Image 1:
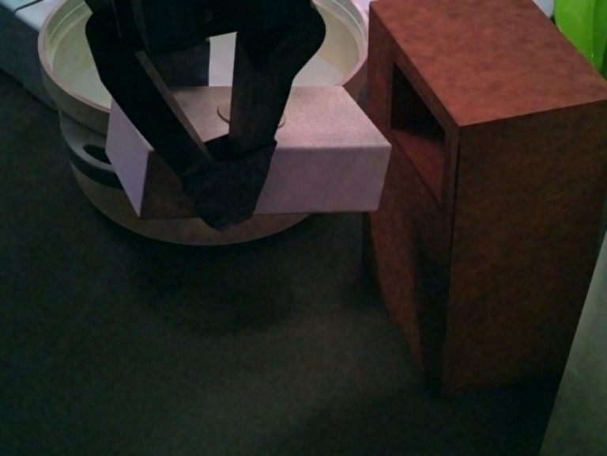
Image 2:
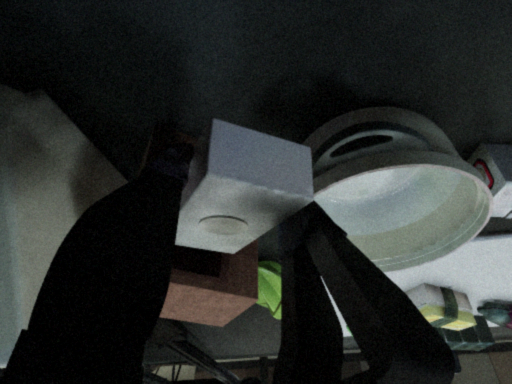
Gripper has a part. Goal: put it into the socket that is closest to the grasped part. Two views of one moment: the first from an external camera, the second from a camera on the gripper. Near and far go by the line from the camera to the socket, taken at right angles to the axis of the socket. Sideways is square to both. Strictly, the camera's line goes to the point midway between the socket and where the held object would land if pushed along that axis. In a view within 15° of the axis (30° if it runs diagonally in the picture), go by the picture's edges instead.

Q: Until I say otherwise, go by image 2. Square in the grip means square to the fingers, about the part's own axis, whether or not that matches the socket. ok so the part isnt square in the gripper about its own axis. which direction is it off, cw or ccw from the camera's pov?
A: ccw
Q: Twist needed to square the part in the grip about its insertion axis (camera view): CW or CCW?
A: CW
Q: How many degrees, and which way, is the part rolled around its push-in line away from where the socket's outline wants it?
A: 4° counterclockwise.
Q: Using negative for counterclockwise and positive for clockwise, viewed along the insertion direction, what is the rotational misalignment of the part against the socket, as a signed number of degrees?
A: -4°
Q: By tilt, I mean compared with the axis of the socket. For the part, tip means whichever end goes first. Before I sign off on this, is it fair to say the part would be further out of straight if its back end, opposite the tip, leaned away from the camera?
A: No
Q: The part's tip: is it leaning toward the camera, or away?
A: away
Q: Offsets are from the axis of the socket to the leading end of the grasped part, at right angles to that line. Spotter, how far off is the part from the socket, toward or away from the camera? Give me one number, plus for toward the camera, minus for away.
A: -3.7 mm
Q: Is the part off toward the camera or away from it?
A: away
